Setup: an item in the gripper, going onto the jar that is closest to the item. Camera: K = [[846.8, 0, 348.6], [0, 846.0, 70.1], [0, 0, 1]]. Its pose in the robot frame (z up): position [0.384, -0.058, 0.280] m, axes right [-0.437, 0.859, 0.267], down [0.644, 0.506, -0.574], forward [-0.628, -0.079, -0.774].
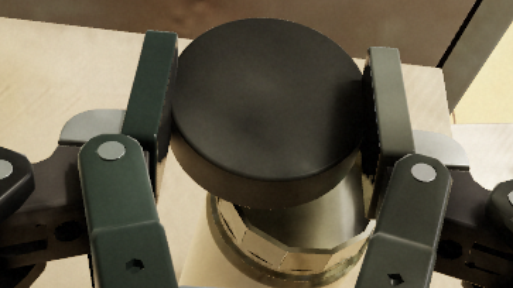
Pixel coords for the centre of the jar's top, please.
(306, 176)
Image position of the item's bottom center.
(265, 124)
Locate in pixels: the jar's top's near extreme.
(278, 248)
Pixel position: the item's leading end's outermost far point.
(296, 55)
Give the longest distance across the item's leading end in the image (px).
194 px
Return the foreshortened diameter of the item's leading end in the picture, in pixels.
158 px
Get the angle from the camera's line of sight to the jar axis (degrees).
32°
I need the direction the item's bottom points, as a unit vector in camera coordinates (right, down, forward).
[-0.18, 0.61, 0.77]
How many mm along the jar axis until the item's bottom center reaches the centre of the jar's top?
5.0 mm
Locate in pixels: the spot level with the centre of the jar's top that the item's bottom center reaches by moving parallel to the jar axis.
(261, 135)
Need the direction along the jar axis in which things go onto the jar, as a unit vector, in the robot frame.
[0.00, 0.00, -1.00]
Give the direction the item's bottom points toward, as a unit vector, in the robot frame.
[-0.01, 0.09, -1.00]
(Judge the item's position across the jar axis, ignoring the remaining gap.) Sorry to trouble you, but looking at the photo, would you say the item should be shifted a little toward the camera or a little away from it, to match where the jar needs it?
toward
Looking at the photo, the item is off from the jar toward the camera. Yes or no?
No
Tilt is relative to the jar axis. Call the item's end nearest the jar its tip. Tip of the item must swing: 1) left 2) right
1
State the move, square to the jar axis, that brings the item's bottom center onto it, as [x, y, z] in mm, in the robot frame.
[3.6, 15.2, 0.0]
